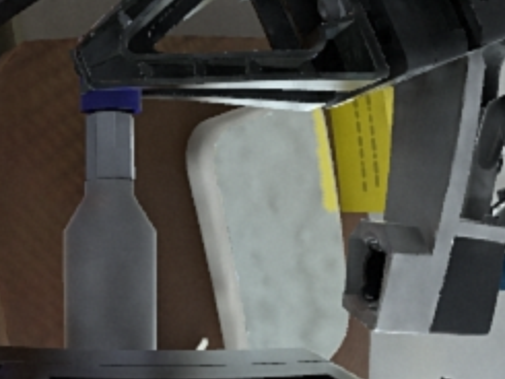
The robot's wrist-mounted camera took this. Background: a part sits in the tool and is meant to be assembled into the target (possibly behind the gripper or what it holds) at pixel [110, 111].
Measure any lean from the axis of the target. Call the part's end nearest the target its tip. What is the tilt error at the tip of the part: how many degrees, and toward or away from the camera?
8.4° away from the camera

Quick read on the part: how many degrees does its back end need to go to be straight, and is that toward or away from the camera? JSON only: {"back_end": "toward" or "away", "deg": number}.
{"back_end": "away", "deg": 8.4}
